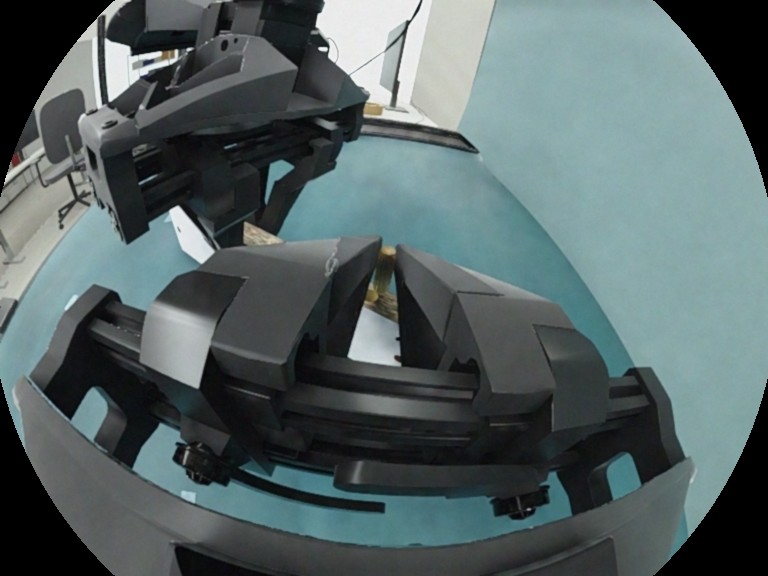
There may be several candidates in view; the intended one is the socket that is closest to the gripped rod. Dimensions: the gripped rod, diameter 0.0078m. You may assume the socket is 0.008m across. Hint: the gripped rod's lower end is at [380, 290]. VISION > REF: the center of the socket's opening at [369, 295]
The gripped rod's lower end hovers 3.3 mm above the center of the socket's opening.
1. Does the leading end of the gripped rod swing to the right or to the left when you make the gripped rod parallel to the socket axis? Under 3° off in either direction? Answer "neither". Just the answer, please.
neither
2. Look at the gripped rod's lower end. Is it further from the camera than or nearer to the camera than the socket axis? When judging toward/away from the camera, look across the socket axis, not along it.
Further
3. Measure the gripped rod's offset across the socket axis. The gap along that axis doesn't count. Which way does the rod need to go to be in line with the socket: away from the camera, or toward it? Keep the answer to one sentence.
It needs to go toward the camera.
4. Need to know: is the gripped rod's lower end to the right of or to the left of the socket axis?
Right
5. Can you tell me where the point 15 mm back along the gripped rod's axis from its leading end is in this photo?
[385, 267]
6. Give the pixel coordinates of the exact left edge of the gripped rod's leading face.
[372, 288]
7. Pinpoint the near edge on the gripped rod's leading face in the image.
[379, 295]
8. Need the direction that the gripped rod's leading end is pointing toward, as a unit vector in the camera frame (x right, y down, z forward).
[-0.15, 0.68, 0.72]
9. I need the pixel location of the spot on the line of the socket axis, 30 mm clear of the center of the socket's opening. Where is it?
[378, 245]
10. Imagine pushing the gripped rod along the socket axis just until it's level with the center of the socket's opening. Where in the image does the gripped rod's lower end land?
[379, 295]
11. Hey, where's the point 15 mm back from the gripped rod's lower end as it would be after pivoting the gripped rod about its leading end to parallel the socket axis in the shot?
[385, 266]
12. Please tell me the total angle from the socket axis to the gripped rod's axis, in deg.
1
